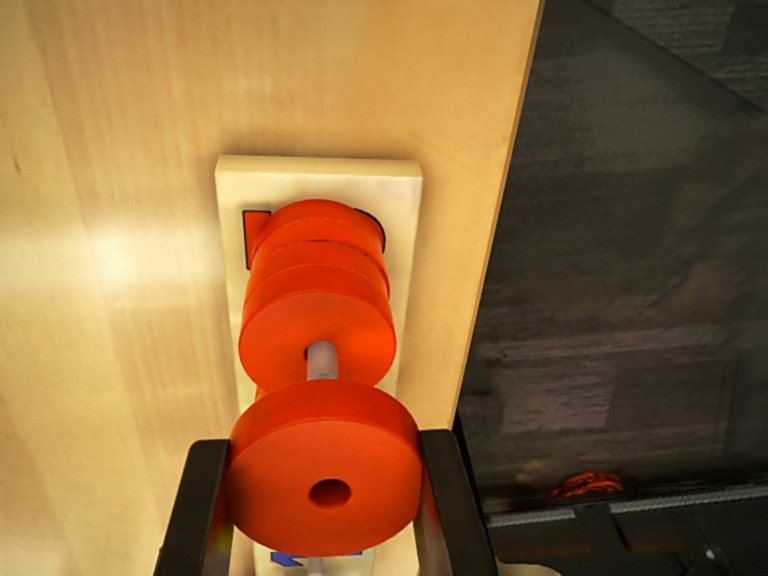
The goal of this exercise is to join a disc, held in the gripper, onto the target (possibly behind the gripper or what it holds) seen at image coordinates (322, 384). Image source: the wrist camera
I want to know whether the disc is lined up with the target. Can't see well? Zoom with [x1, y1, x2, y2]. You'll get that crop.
[190, 270, 450, 530]
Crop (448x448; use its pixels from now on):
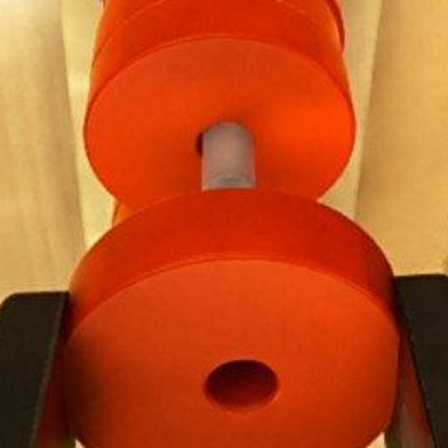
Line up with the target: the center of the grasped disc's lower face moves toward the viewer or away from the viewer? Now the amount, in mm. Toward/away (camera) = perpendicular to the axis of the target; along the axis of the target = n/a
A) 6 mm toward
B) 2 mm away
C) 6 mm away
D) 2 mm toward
B
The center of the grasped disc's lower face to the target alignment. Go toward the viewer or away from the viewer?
Away
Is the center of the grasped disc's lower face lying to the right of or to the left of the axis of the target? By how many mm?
0 mm
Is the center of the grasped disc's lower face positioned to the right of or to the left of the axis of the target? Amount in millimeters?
0 mm
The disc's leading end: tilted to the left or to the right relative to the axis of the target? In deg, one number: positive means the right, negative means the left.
1
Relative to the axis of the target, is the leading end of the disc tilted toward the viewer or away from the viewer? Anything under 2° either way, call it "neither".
Away
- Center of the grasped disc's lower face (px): [234, 312]
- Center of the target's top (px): [229, 196]
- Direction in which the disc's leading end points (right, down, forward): [-0.09, -0.52, 0.85]
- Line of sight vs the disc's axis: 47°
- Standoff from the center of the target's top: 20 mm
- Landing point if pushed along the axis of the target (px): [231, 185]
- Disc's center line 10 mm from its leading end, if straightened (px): [236, 390]
